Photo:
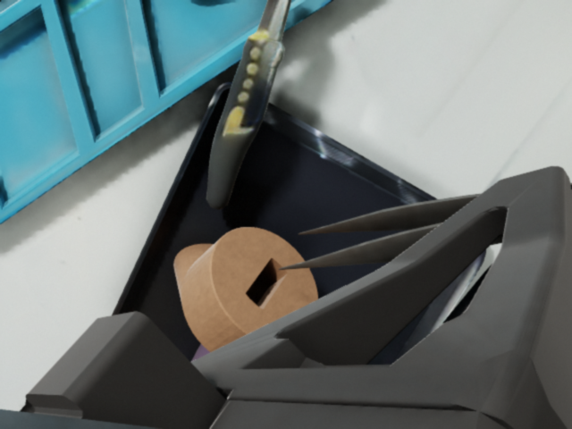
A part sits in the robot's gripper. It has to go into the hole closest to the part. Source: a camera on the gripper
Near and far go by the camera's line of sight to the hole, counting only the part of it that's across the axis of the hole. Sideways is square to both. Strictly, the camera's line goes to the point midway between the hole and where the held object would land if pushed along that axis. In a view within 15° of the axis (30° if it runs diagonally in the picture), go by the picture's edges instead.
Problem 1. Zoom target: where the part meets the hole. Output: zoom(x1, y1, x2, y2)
zoom(180, 110, 450, 380)
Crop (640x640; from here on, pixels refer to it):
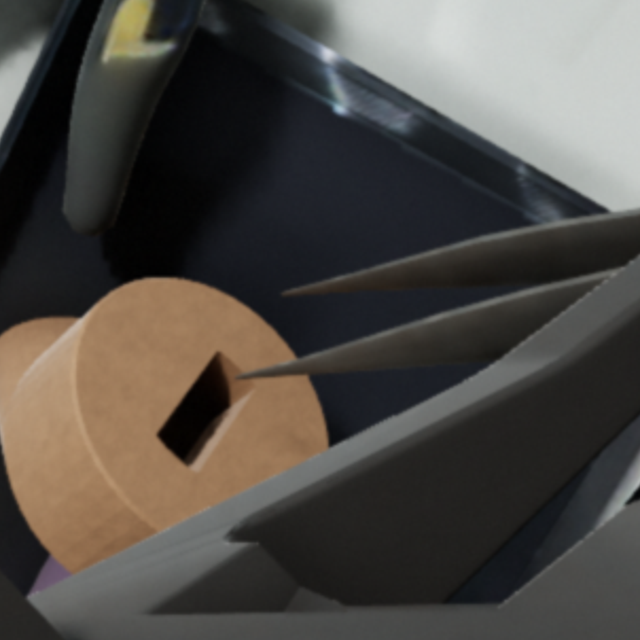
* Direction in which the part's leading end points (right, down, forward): [-0.57, 0.14, 0.81]
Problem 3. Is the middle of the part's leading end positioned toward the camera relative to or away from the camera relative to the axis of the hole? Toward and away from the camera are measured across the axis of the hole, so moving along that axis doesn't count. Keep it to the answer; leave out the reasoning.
Away
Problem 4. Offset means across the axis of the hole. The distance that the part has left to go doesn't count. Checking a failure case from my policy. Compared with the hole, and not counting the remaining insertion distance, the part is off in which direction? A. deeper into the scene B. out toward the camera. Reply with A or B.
A
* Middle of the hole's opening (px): (207, 410)
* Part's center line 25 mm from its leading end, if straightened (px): (379, 238)
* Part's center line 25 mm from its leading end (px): (383, 314)
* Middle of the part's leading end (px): (259, 335)
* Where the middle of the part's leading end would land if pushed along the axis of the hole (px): (210, 374)
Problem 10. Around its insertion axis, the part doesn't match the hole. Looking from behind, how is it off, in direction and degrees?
Counter-clockwise by 12°
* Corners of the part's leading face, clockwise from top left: (280, 291), (284, 295), (237, 380), (233, 376)
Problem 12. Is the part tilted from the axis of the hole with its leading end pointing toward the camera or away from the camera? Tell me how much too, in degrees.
Away, 15°
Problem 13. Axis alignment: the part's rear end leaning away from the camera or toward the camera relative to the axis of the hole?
Toward
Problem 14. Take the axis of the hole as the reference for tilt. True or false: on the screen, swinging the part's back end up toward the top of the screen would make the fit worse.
False
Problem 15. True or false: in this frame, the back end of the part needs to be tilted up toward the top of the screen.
True
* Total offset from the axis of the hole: 6 mm
